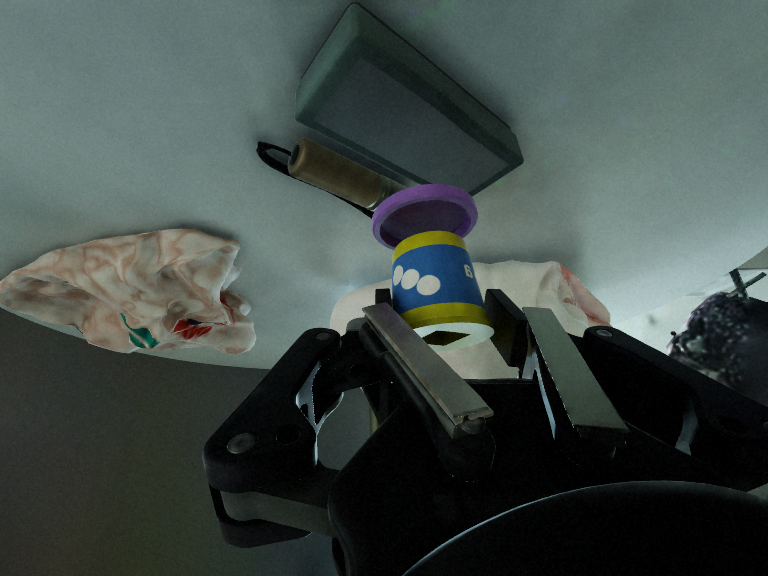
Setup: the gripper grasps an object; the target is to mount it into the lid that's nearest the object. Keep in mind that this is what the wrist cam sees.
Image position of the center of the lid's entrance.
(424, 228)
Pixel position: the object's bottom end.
(428, 250)
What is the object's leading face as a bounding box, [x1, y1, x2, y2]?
[392, 229, 466, 268]
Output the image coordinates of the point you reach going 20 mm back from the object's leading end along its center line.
(433, 285)
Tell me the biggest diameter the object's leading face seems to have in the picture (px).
74
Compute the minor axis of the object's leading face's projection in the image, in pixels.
37
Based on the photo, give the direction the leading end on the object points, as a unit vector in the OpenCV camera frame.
[-0.06, -0.91, 0.42]
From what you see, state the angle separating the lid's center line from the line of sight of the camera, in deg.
58
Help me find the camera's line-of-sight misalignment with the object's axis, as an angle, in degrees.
60
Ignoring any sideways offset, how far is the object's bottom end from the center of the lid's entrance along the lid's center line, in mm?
5.7 mm
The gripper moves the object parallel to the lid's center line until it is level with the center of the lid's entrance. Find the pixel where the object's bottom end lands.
(427, 241)
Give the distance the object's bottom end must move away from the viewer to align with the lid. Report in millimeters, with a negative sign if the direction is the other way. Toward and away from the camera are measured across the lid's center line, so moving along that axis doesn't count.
-13.2
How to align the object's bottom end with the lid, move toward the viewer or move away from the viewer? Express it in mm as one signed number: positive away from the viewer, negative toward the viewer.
-13.2
